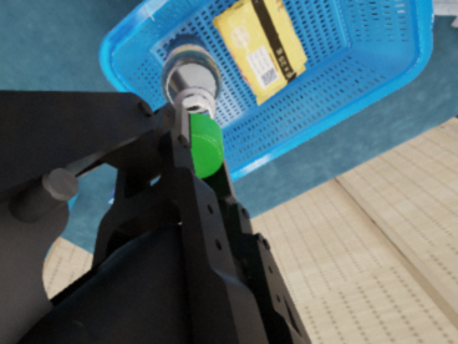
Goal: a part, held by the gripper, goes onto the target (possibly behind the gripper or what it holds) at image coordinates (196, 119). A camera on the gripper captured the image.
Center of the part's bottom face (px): (195, 137)
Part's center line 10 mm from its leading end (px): (194, 147)
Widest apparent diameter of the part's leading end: 54 px
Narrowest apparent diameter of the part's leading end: 45 px
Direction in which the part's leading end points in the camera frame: [0.03, -0.62, 0.78]
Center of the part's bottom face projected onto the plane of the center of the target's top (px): (192, 113)

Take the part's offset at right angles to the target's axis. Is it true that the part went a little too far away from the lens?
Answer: No

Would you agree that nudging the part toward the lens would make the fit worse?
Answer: Yes

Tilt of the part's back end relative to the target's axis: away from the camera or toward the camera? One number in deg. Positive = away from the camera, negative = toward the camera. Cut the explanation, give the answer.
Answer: +4

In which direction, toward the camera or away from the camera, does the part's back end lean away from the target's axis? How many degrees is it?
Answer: Away, 4 degrees

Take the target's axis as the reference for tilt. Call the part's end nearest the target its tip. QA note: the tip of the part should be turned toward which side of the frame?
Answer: Left

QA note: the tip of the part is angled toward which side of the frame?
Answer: Right
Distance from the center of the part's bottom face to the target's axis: 5.6 mm
